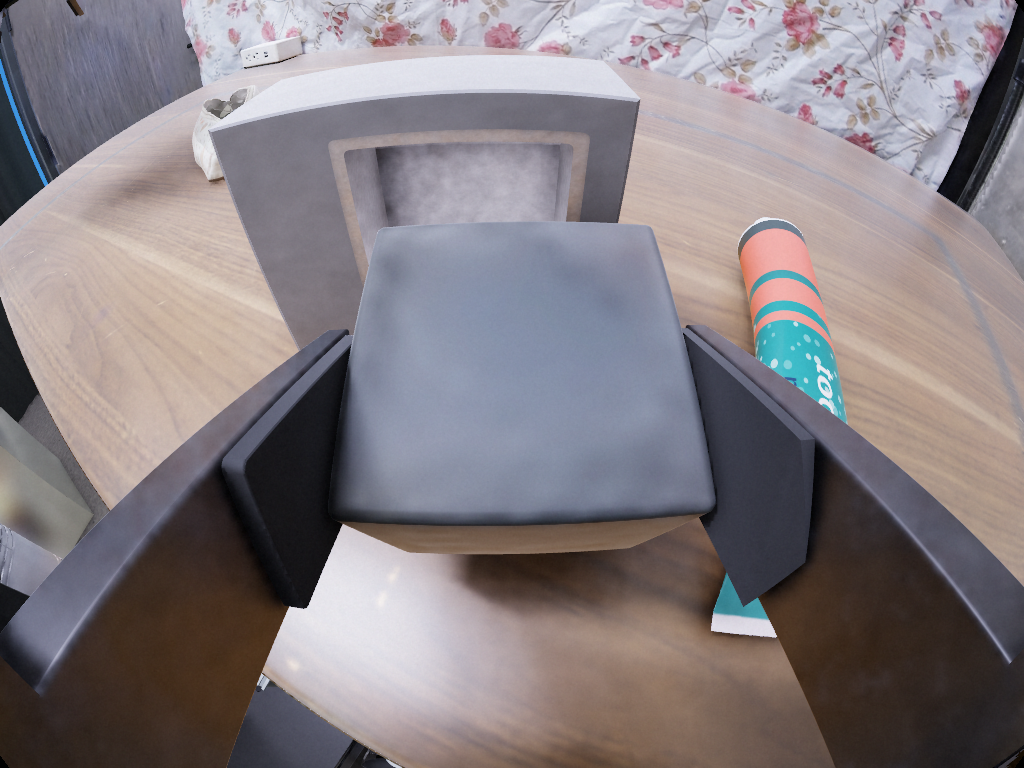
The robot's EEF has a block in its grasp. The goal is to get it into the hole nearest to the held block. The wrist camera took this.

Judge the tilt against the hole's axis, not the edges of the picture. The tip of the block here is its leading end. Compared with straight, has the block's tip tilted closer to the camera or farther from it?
Closer to the camera.

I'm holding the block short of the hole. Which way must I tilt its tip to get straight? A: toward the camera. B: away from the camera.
B

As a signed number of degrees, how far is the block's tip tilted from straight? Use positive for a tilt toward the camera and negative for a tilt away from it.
+10°

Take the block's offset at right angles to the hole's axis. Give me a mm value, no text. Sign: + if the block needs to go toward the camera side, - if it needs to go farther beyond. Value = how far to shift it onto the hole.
3

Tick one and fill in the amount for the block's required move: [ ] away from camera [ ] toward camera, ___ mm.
Toward camera, 3 mm

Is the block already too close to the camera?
No

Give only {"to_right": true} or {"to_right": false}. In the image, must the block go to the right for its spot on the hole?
{"to_right": false}

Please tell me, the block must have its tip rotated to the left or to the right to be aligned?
To the right.
